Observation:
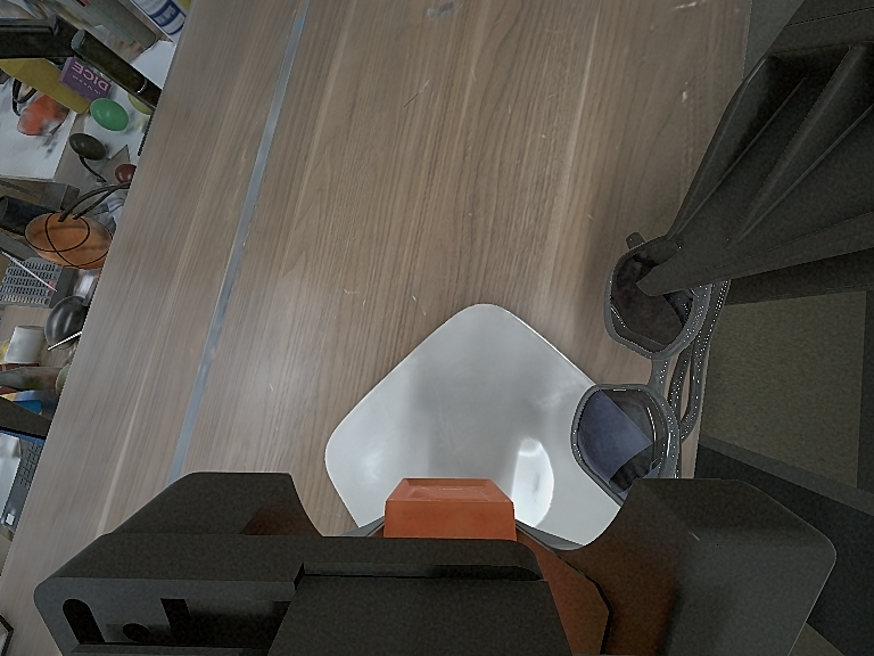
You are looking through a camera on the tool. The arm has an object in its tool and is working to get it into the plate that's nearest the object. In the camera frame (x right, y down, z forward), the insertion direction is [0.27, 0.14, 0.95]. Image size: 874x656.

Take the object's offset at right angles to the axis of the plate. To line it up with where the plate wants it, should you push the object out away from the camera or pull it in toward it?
Pull in
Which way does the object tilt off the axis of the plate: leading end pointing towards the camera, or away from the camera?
away
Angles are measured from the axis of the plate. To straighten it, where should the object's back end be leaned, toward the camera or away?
It should be leaned away from the camera.
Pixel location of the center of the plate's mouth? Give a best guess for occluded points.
(479, 474)
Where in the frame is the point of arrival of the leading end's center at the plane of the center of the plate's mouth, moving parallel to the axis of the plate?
(461, 492)
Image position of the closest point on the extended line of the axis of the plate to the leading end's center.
(470, 508)
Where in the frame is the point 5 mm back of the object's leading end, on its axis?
(447, 535)
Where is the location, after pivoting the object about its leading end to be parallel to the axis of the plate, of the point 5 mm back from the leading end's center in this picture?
(444, 537)
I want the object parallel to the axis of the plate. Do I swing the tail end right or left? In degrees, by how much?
9° left
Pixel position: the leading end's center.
(447, 531)
